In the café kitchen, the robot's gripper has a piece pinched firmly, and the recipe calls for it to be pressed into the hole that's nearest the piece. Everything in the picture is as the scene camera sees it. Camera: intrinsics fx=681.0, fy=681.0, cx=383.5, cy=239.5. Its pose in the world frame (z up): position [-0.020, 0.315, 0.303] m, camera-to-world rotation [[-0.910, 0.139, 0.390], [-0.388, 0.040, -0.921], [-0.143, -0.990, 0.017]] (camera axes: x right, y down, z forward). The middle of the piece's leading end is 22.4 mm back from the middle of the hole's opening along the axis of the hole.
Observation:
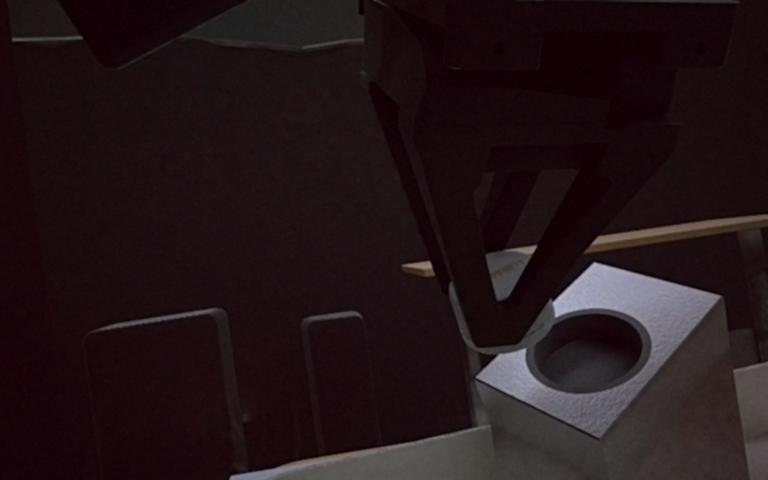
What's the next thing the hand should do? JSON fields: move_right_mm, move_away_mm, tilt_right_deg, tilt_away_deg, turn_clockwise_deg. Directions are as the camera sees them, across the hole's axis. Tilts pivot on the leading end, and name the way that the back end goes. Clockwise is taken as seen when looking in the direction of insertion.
{"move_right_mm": 22.5, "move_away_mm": 4.0, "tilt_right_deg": 1, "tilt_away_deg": -1, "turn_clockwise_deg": 0}
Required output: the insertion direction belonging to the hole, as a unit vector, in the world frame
[0.00, -0.54, -0.84]
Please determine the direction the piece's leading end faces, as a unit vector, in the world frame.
[-0.01, -0.52, -0.85]
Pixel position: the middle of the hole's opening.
(586, 348)
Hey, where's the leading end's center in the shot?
(508, 322)
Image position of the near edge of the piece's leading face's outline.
(514, 352)
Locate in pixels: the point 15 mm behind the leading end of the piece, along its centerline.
(496, 286)
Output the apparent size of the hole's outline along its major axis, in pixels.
110 px
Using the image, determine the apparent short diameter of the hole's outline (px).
73 px
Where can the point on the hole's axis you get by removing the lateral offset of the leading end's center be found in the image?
(573, 298)
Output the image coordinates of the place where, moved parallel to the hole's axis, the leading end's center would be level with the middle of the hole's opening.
(523, 371)
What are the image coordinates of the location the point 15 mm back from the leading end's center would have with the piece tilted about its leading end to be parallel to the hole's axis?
(496, 287)
